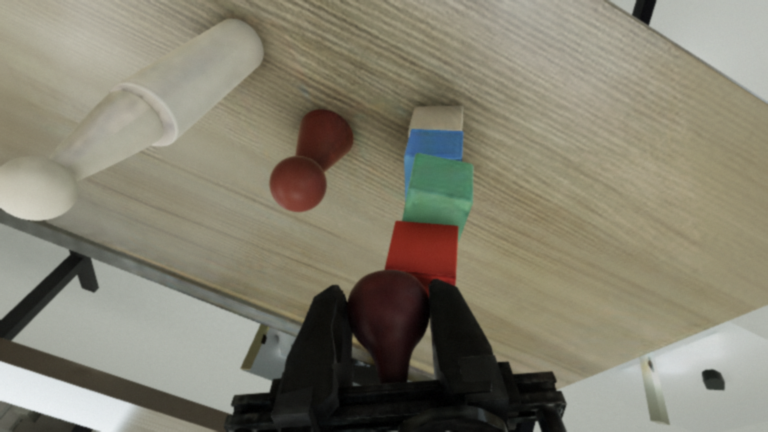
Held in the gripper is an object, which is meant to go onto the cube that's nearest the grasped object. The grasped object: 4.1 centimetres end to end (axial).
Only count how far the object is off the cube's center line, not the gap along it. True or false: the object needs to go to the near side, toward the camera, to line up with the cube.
False

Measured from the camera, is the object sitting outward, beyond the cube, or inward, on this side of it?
Inward

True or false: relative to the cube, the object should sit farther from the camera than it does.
True

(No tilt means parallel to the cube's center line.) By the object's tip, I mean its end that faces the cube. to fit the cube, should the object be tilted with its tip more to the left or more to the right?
right

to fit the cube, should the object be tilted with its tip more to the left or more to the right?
right

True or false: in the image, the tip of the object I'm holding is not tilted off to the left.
False

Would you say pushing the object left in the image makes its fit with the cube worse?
Yes

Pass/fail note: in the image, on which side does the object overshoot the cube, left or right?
Left
